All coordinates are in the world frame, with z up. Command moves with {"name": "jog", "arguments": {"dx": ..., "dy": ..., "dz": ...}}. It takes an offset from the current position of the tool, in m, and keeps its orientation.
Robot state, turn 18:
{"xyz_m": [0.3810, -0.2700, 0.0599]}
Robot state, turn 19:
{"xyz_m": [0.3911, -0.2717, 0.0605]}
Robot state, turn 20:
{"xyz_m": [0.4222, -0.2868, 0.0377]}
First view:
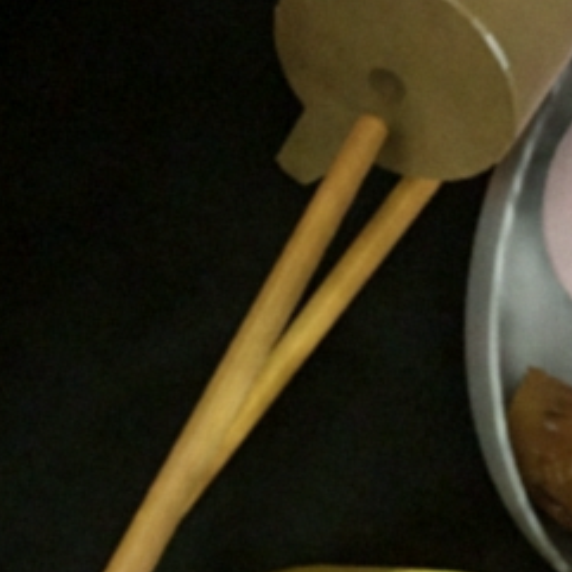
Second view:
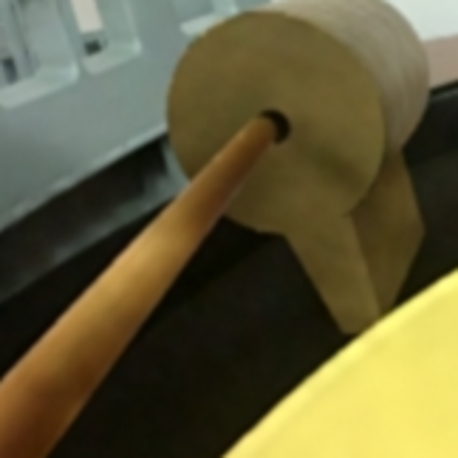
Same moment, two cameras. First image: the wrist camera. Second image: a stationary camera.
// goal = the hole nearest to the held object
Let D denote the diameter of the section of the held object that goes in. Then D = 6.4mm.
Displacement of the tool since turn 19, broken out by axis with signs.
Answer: [0.0311, -0.0151, -0.0228]

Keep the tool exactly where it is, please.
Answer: {"name": "jog", "arguments": {"dx": 0.0000, "dy": 0.0000, "dz": 0.0000}}
